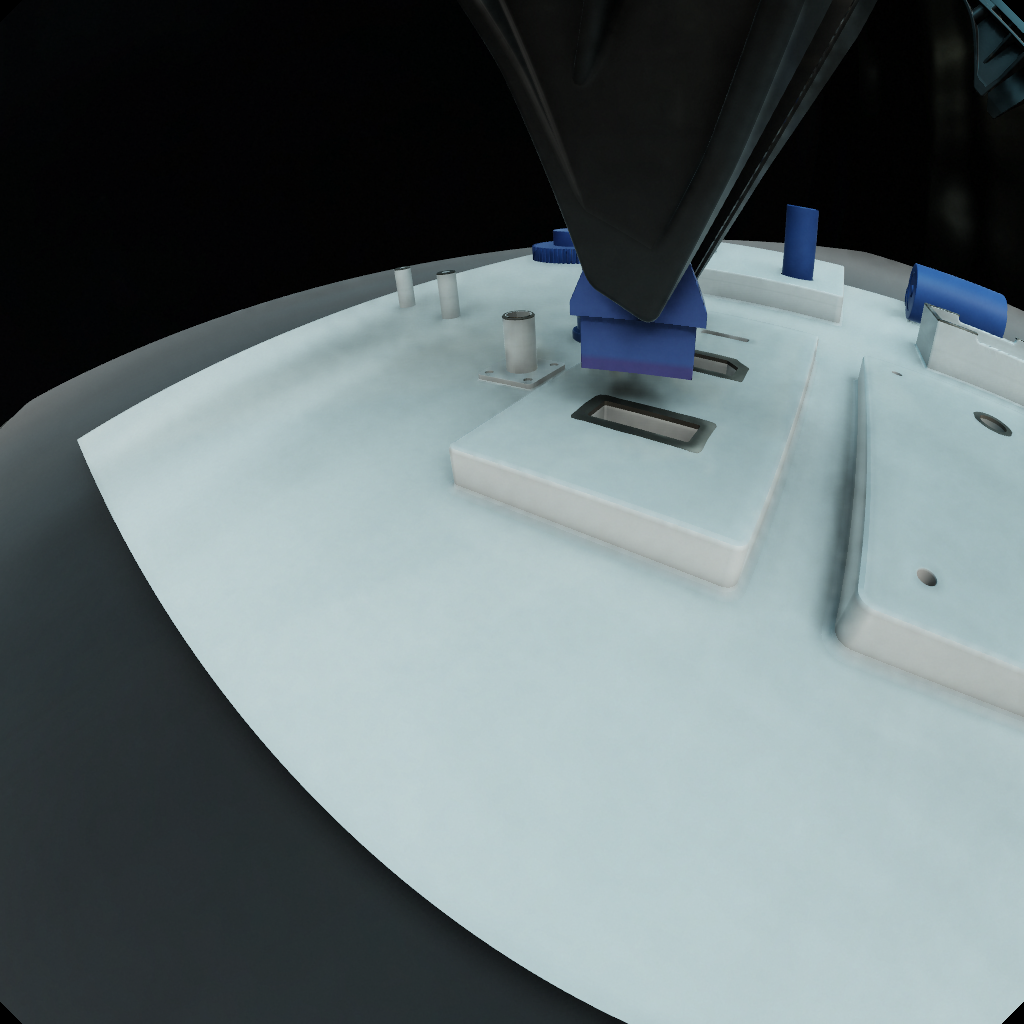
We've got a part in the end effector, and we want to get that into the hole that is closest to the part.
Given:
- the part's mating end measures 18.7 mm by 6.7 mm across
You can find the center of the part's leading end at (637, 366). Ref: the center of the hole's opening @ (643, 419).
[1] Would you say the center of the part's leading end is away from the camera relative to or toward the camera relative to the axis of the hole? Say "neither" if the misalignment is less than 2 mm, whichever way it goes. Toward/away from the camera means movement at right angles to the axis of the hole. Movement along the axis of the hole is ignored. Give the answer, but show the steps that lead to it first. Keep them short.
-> Lower end at (637, 366), hole at (643, 419)
Gap along the axis ≈ 9.5 mm
Pushed straight in, it lands at (635, 416)
Its miss has a component of 2.8 px away from the camera
Scale that way ≈ 2.46 px/mm
Offset = 2.8 / 2.46 = 1.1 mm
Answer: neither
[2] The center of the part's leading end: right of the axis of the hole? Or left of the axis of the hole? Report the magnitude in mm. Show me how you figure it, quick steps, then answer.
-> Lower end at (637, 366), hole at (643, 419)
Gap along the axis ≈ 9.5 mm
Pushed straight in, it lands at (635, 416)
Its miss has a component of 8.8 px left
Scale that way ≈ 5.56 px/mm
Offset = 8.8 / 5.56 = 1.6 mm
Answer: 1.6 mm left
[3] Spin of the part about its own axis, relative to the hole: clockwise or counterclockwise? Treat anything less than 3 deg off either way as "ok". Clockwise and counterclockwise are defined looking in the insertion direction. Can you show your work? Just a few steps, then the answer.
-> Across its lower end, its midline runs from (584, 361) to (691, 373)
Matched to the hole, that would run from (589, 356) to (689, 379)
So it's rolled about 19° counterclockwise
Answer: counterclockwise
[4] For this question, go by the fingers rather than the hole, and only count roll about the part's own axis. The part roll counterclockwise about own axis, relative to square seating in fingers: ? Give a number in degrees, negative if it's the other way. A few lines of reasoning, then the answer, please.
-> Across its lower end, its midline runs from (584, 361) to (691, 373)
Square in the fingers, that would run from (589, 356) to (689, 379)
So it's rolled about 19° counterclockwise
Answer: +19
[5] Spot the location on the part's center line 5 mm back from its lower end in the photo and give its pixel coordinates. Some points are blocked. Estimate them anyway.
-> (639, 339)
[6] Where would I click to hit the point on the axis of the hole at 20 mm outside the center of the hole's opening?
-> (649, 309)
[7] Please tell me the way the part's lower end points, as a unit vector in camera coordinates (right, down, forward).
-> [0.06, 0.78, 0.62]
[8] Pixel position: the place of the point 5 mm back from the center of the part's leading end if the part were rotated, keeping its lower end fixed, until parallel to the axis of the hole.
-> (638, 339)
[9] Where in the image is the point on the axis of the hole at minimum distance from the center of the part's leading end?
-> (646, 369)
